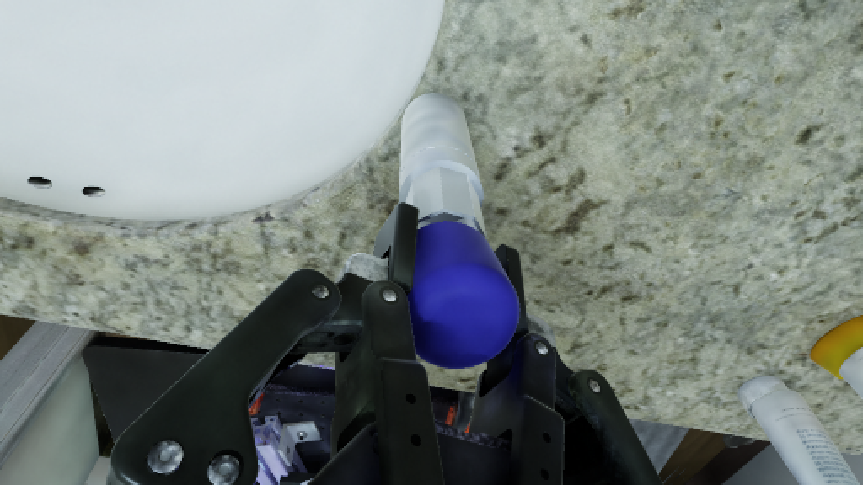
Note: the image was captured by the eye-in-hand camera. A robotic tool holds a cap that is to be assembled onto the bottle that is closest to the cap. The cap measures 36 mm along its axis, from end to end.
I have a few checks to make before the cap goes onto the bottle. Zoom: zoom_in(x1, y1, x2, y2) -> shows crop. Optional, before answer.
zoom_in(350, 160, 570, 380)
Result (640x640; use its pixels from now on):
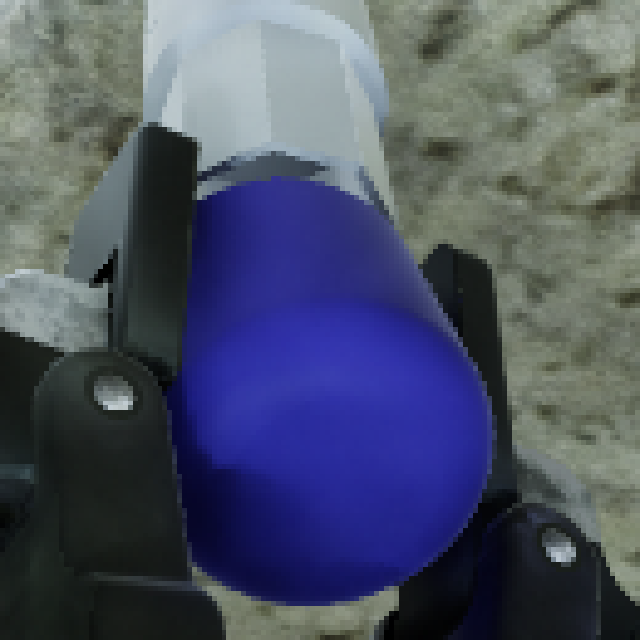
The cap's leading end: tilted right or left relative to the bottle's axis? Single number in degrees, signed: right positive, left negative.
-8
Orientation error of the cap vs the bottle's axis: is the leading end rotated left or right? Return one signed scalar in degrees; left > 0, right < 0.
8
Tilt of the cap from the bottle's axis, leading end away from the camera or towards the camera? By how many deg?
10 degrees away
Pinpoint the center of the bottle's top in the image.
(279, 243)
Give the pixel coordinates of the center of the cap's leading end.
(272, 316)
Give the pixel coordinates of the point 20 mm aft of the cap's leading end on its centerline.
(304, 404)
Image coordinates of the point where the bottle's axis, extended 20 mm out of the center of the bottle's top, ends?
(288, 344)
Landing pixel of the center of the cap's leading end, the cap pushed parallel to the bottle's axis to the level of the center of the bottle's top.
(267, 255)
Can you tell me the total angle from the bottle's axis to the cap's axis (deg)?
12
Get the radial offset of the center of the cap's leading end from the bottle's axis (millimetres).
2.4
